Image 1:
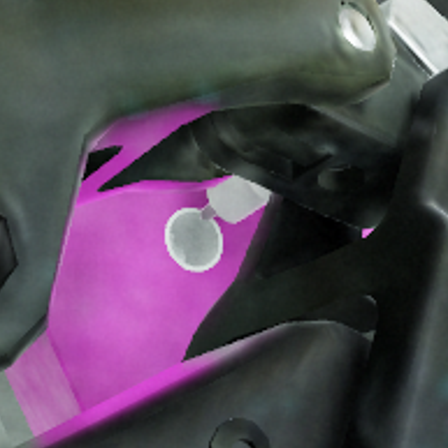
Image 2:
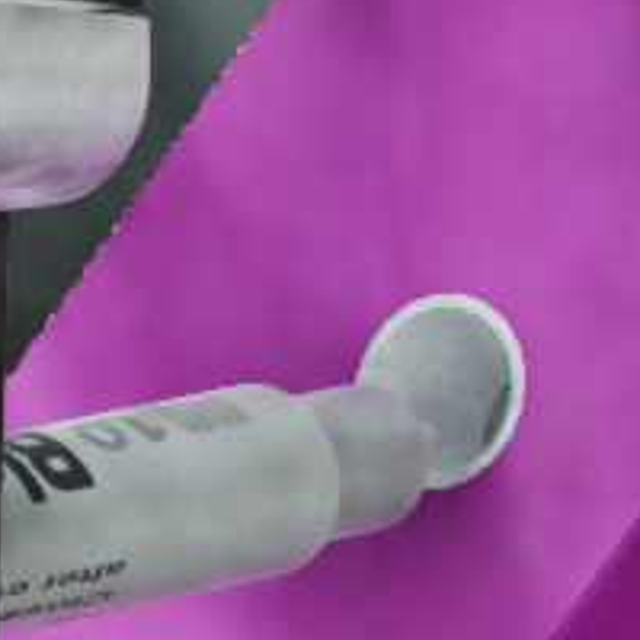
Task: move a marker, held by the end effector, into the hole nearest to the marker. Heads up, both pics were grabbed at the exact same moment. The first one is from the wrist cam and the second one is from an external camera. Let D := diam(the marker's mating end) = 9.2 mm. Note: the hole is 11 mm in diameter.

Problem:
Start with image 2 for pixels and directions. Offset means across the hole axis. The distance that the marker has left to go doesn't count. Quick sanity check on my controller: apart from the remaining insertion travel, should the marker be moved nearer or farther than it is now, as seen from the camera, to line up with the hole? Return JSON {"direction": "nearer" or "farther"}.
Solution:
{"direction": "farther"}
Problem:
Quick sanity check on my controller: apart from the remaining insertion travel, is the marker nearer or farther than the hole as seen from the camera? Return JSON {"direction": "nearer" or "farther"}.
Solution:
{"direction": "nearer"}
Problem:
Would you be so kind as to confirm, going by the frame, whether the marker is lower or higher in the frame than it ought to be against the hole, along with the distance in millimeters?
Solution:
Lower, 3.2 mm
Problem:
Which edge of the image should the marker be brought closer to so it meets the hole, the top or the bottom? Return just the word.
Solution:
top
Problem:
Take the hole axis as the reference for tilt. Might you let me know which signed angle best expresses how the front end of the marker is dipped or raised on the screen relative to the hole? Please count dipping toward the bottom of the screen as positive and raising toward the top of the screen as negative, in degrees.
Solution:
-18°
